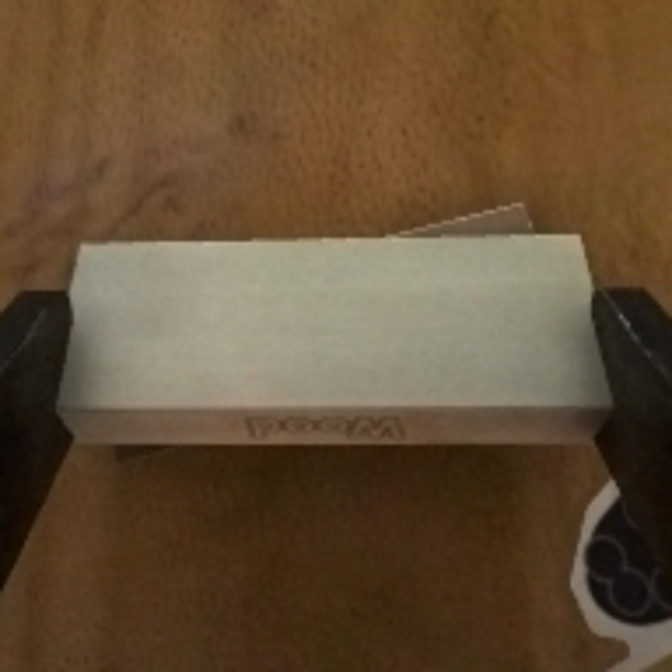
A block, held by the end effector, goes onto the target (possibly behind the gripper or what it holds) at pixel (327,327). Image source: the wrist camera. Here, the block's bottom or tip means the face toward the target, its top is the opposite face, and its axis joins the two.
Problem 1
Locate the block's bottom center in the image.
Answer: [328, 359]

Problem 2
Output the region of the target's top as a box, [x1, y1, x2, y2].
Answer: [90, 199, 577, 467]

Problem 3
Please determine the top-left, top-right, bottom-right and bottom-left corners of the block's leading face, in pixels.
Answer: [103, 287], [560, 280], [597, 444], [72, 445]

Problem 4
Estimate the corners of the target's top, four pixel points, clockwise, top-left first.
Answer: [90, 309], [524, 199], [577, 346], [113, 467]

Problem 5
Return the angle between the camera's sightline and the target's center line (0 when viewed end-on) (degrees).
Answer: 5

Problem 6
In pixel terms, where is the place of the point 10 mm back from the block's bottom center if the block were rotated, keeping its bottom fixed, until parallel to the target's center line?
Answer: [327, 355]

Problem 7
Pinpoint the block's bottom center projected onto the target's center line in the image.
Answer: [327, 323]

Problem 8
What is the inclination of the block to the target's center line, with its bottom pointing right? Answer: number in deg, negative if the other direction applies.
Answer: +1

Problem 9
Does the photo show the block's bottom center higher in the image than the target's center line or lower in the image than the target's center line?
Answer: Lower

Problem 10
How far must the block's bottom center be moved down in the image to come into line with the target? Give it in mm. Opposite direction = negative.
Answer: -5.3

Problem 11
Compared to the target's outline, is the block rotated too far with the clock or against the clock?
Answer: with

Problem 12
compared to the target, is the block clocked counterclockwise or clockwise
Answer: clockwise

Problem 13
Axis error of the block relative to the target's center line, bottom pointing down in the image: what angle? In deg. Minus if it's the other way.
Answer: +20
